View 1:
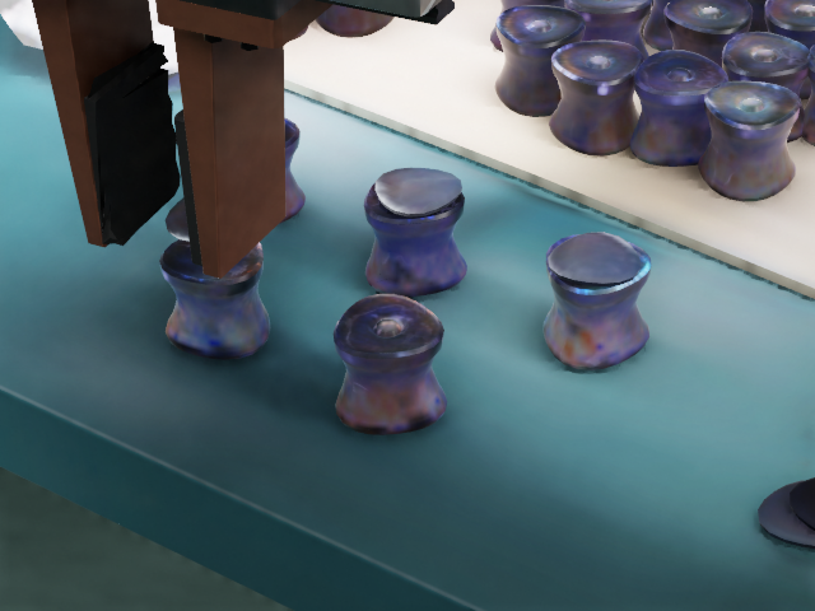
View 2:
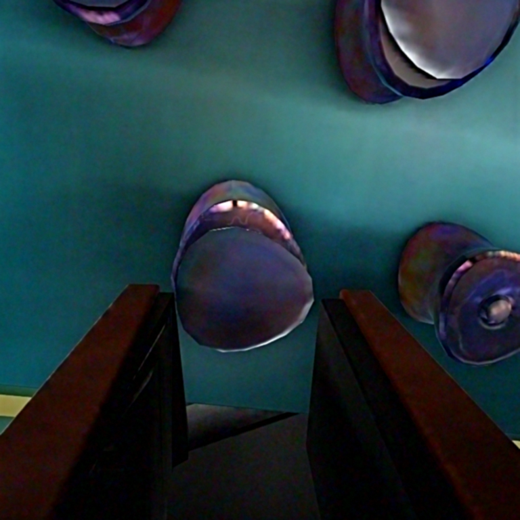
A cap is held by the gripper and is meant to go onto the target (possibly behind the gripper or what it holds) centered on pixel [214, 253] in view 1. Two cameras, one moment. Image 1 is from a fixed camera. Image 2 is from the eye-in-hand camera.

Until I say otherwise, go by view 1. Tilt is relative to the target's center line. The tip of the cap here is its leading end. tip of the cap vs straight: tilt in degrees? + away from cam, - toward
+3°

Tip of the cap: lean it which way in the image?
Left

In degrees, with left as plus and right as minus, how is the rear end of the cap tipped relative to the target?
+4°

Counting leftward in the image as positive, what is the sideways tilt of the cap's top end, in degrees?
4°
